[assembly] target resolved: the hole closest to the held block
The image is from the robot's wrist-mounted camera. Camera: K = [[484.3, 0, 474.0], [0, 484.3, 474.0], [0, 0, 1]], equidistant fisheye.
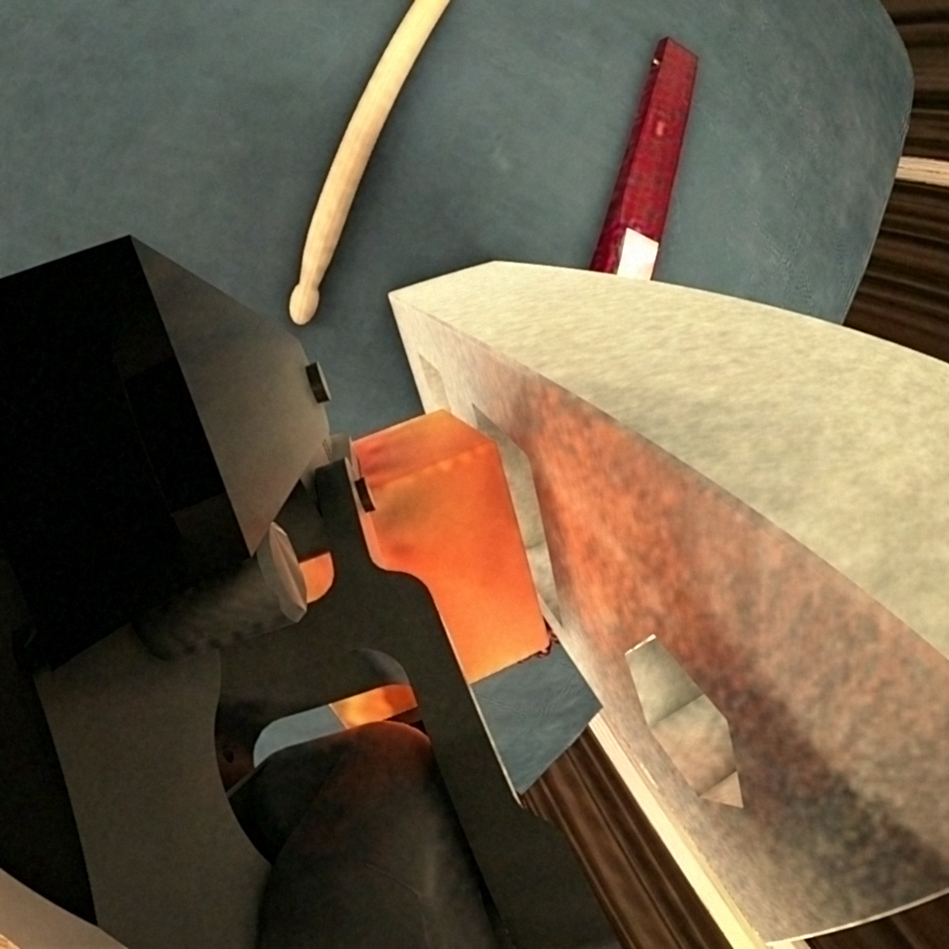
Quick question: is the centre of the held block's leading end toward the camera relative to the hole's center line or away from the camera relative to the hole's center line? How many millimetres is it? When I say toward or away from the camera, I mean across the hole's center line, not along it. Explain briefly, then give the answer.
Leading end at (498, 525), hole at (518, 517)
Gap along the axis ≈ 8.8 mm
Pushed straight in, it lands at (529, 511)
Its miss has a component of 12.1 px toward the camera
Scale that way ≈ 0.81 px/mm
Offset = 12.1 / 0.81 = 14.9 mm
=> toward, 14.9 mm
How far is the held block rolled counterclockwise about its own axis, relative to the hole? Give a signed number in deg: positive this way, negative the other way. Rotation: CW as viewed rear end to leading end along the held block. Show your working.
Across its leading end, its midline runs from (468, 419) to (522, 608)
Matched to the hole, that would run from (473, 423) to (517, 602)
So it's rolled about 7° counterclockwise
=> 7
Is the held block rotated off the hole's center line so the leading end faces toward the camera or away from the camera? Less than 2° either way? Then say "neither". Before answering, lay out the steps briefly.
If it were straight, the held block would be seen about 80° from end-on
It's seen about 76° from end-on
Its rear end leans 80 - 76 = 4° toward the camera, so its leading end points away from the camera
=> away
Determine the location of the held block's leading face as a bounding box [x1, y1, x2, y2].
[444, 406, 553, 645]
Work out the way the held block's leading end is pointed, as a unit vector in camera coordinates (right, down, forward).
[0.90, -0.38, 0.24]
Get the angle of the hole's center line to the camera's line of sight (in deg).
78°
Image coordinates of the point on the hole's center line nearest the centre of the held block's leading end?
(491, 529)
